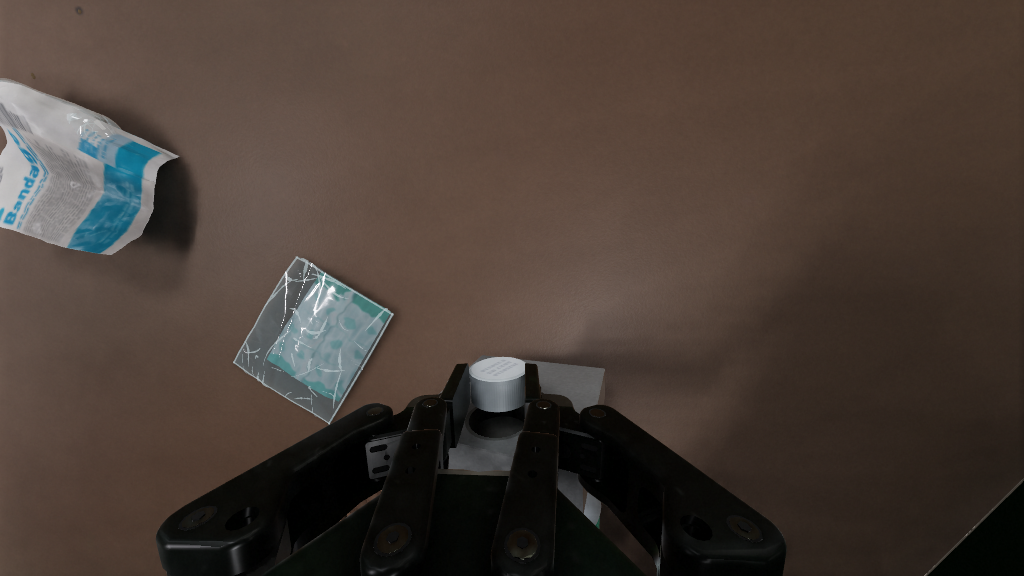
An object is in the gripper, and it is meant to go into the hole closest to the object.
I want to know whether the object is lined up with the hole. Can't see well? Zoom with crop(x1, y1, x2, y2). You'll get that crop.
crop(430, 320, 560, 450)
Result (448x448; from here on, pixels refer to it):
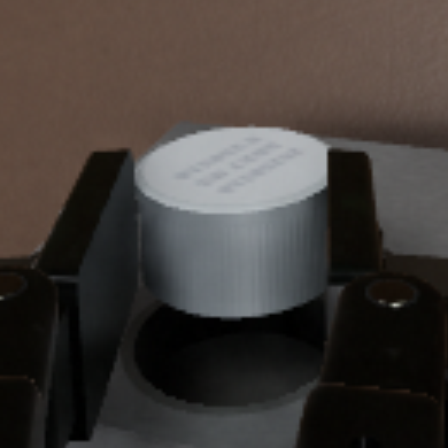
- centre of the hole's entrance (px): (237, 337)
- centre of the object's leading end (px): (243, 262)
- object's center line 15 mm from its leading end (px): (237, 167)
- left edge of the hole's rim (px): (133, 347)
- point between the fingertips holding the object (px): (241, 214)
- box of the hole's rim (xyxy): [133, 279, 341, 406]
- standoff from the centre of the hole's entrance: 10.1 mm
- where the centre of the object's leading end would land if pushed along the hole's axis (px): (247, 323)
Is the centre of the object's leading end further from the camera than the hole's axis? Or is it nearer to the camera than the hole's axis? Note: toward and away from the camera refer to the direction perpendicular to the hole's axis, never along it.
further
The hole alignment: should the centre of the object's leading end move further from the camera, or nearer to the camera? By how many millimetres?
nearer, 3.1 mm
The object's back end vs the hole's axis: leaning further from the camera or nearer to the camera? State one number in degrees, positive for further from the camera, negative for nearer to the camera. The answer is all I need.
+2.3
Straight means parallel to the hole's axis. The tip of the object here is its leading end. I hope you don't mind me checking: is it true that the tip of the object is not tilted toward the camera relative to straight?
No
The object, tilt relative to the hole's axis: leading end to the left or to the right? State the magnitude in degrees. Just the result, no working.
left, 0.9°
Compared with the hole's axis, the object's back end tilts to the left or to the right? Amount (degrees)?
right, 0.9°
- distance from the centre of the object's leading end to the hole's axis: 3.5 mm
